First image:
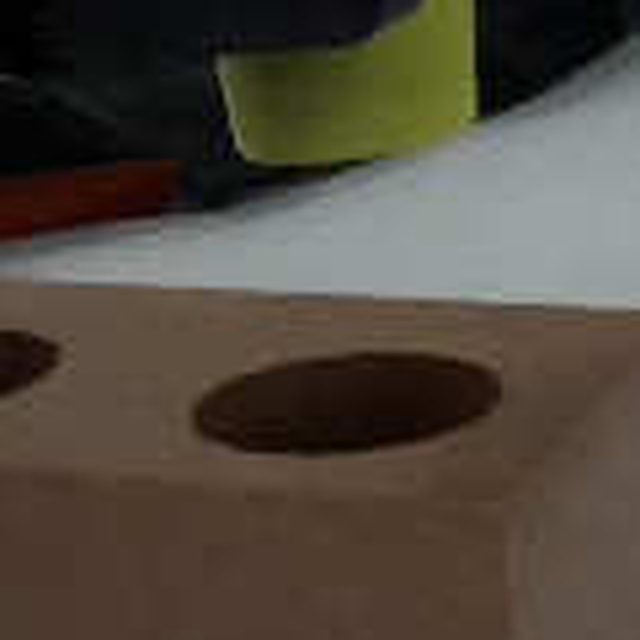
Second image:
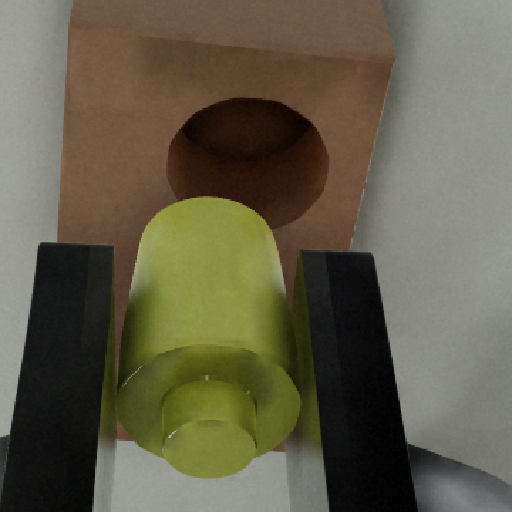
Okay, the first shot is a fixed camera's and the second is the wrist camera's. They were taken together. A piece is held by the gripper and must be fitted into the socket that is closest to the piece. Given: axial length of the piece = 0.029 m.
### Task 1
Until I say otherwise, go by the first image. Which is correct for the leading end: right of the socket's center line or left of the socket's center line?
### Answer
right
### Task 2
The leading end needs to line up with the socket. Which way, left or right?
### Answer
left
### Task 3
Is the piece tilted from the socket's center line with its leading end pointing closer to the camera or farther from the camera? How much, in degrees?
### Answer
1 degree closer
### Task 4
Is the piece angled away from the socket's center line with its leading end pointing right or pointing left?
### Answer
right
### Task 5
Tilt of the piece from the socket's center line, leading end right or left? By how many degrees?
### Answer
3 degrees right
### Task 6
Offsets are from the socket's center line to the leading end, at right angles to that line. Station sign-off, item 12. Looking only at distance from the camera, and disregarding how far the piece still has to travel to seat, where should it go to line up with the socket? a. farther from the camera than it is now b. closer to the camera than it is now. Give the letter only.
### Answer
b
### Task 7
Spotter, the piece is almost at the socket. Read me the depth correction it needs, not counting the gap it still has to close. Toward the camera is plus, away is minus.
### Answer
+4.5 mm
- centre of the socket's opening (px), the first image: (348, 400)
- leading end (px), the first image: (357, 137)
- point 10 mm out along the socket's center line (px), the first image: (336, 252)
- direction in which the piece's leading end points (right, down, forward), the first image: [0.10, 0.97, 0.21]
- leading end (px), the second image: (207, 248)
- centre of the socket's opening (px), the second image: (247, 168)
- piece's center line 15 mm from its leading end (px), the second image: (208, 344)
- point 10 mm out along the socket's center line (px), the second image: (249, 216)
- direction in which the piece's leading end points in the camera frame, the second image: [-0.04, -0.64, 0.77]
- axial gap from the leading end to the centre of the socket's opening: 16.4 mm
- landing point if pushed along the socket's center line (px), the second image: (207, 166)
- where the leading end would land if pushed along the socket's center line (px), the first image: (376, 375)
